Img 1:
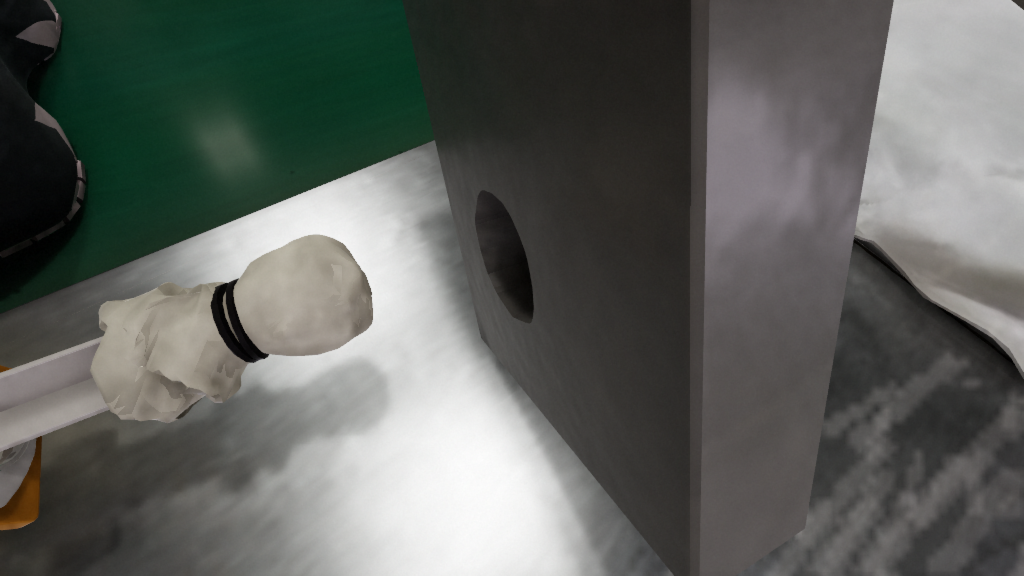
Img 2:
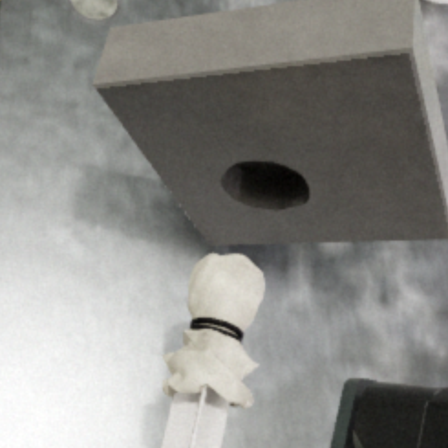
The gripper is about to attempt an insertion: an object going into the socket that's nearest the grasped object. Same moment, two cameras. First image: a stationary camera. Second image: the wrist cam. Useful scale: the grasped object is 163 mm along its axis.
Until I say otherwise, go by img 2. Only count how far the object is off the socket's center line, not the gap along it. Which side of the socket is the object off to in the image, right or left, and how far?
Left, 5 mm
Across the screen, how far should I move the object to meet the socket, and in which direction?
5 mm to the right
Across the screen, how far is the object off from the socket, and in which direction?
5 mm to the left
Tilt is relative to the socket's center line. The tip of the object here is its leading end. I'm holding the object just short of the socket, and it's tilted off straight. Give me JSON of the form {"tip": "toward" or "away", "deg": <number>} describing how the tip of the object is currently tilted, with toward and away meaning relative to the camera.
{"tip": "toward", "deg": 7}
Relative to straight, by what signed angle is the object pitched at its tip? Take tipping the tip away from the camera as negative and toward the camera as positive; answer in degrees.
+7°
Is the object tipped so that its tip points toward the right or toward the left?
Its tip points toward the right.
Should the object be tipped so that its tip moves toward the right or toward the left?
Its tip should move toward the left.
